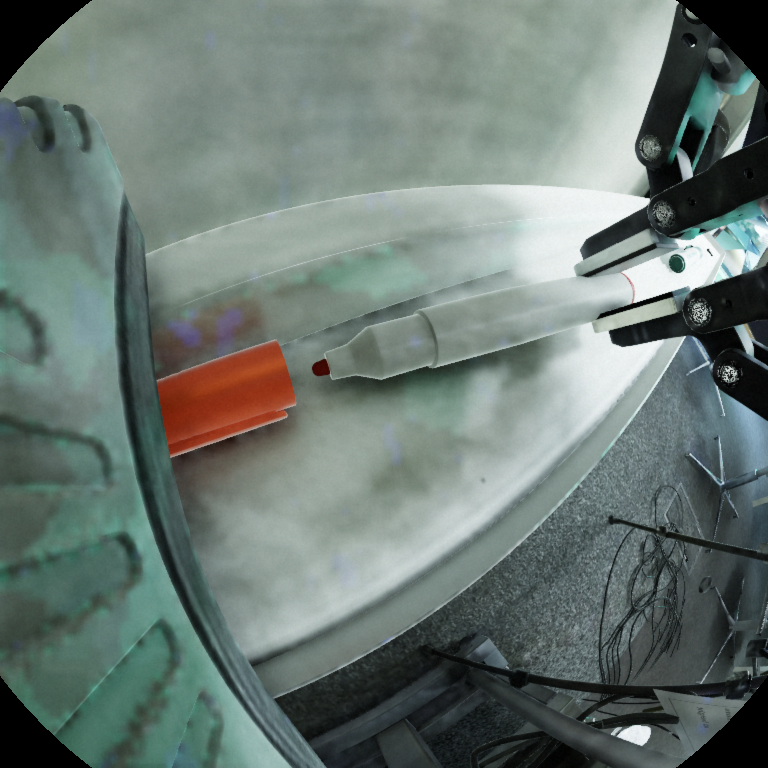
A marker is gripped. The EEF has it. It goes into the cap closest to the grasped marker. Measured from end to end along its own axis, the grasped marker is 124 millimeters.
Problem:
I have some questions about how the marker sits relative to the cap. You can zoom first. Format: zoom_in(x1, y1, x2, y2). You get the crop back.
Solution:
zoom_in(240, 290, 420, 470)
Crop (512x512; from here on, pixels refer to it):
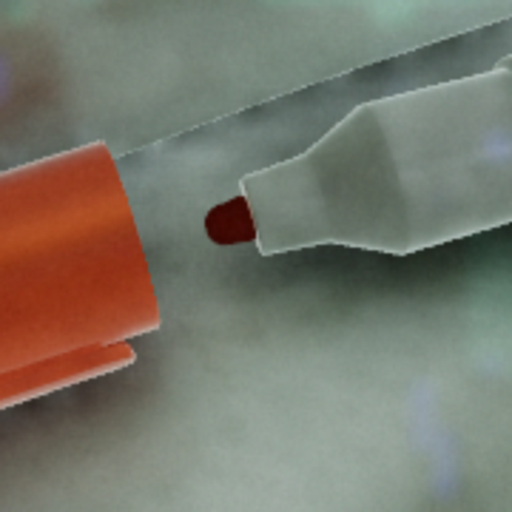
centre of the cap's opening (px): (129, 234)
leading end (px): (206, 230)
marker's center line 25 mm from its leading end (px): (473, 154)
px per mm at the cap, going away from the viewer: 1.0
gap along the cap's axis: 6.8 mm
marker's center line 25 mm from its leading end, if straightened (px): (459, 153)
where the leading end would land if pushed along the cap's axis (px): (131, 253)
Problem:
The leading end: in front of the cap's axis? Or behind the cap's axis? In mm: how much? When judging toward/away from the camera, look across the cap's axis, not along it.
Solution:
Can't tell exactly from this view: somewhere between 3.0 mm in front and 9.0 mm behind. A closer look or another angle would help.
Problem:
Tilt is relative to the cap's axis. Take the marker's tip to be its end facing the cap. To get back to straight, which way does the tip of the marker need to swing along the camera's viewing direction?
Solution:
Toward the camera
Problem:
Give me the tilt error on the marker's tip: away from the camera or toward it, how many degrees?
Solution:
Away from the camera, 8°
